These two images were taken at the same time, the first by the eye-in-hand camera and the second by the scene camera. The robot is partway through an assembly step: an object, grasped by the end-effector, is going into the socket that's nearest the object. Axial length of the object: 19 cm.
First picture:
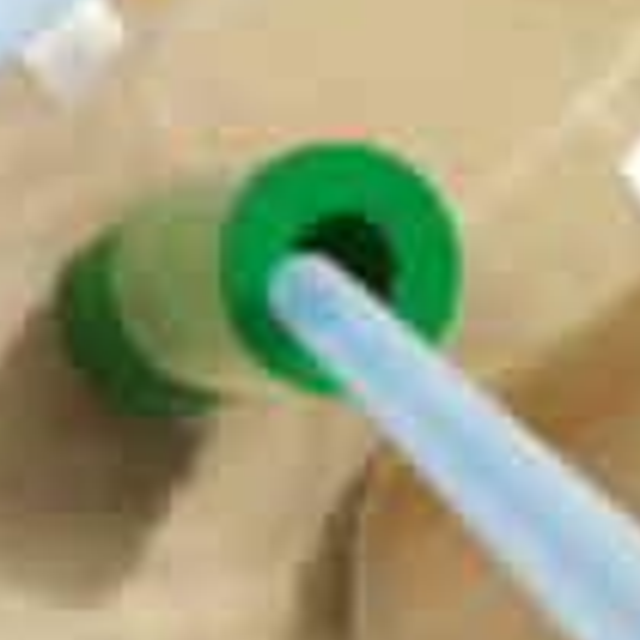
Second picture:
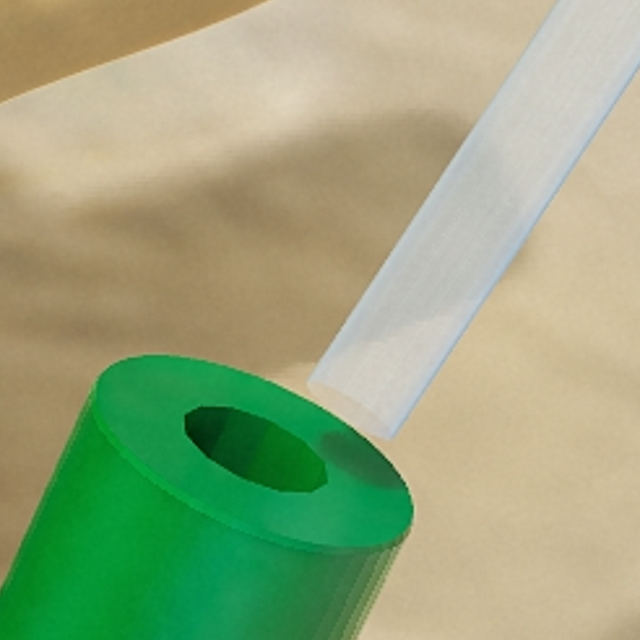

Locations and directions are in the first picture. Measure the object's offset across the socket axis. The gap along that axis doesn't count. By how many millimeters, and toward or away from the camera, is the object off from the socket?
5.7 mm toward the camera.
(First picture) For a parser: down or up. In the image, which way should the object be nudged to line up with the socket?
up
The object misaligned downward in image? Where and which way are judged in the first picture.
Yes
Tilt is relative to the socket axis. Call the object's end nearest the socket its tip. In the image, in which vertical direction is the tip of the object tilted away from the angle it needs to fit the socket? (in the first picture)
Up
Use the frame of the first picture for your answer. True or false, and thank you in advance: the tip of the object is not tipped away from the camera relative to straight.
False
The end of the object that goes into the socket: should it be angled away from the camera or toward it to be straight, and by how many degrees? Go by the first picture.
Toward the camera, 10°
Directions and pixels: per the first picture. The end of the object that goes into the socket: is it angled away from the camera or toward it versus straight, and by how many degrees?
Away from the camera, 10°
